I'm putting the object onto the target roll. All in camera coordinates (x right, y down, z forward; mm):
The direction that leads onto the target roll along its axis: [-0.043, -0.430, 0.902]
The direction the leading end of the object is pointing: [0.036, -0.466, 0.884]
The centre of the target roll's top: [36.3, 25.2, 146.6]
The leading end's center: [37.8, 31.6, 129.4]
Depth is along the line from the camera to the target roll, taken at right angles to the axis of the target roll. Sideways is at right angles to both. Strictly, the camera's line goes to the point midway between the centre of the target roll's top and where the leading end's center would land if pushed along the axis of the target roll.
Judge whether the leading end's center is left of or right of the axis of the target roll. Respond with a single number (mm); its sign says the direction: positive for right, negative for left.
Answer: 1

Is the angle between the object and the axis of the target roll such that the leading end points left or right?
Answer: right

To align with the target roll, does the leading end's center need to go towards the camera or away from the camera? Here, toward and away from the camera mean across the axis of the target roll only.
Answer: away
